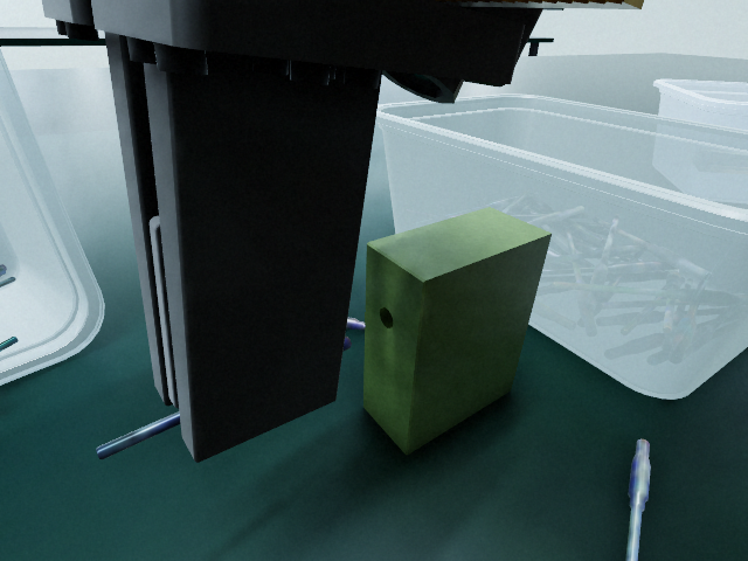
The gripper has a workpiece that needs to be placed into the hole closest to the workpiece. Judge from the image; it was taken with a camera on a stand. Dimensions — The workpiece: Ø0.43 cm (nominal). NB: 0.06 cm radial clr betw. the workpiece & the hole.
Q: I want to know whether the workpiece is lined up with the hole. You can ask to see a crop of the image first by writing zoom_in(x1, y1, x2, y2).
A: zoom_in(320, 270, 440, 390)
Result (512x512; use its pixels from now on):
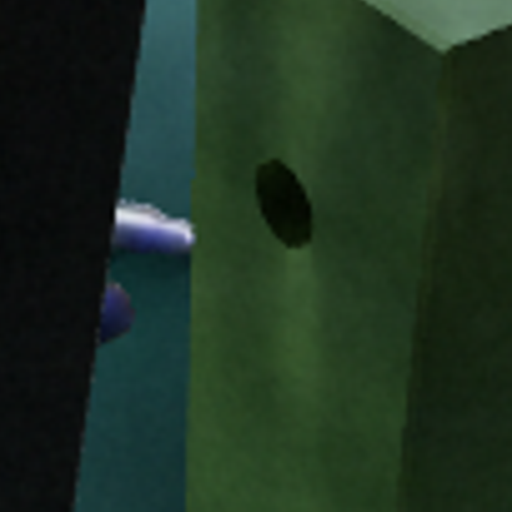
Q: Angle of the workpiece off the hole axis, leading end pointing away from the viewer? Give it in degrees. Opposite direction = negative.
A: 4
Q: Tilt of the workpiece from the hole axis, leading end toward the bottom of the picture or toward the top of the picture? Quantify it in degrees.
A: up, 1°
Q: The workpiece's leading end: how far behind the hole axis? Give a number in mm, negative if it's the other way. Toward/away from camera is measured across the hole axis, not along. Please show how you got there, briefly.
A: Leading end at [120, 305], hole at [283, 203]
Gap along the axis ≈ 11.2 mm
Pushed straight in, it lands at [288, 235]
Its miss has a component of 8.0 px away from the viewer
Scale that way ≈ 8.88 px/mm
Offset = 8.0 / 8.88 = 0.9 mm
=> 0.9
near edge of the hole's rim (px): [306, 193]
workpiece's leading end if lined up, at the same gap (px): [114, 271]
